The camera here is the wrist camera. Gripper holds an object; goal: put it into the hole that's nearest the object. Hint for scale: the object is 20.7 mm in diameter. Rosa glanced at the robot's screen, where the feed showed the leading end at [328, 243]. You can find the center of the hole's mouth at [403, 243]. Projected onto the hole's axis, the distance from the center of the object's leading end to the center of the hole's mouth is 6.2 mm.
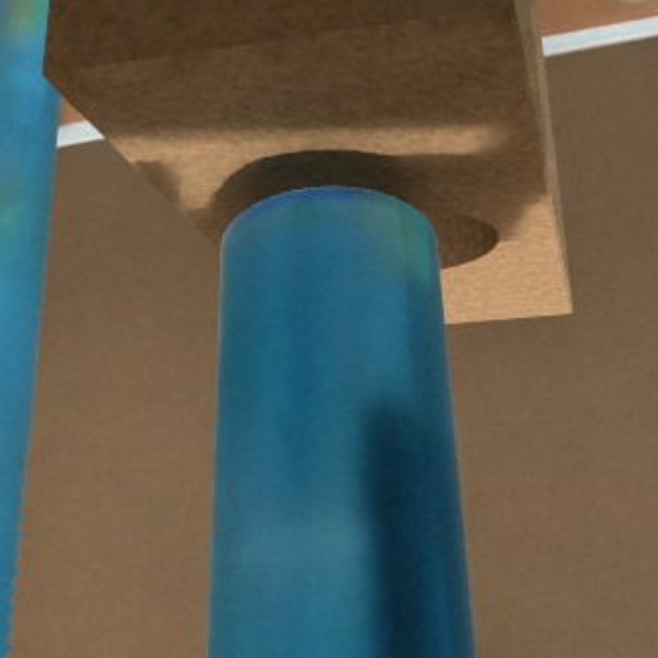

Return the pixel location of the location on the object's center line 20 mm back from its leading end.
[334, 443]
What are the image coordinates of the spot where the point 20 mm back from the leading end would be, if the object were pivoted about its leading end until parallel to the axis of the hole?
[333, 455]
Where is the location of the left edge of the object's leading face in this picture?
[222, 248]
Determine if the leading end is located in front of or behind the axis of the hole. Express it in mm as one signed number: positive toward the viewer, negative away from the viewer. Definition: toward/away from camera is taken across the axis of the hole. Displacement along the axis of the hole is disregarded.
18.4
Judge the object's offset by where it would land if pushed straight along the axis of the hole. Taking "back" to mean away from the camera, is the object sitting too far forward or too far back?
too far forward
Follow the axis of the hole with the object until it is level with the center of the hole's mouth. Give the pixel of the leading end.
[327, 183]
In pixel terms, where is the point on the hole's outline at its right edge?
[498, 240]
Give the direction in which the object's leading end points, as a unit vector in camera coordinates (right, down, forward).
[-0.01, -0.81, 0.59]
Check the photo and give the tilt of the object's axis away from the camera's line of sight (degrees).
59
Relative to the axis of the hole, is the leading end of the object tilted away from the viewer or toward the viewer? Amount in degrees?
11° away
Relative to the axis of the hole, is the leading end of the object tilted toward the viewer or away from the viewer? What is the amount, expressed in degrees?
11° away
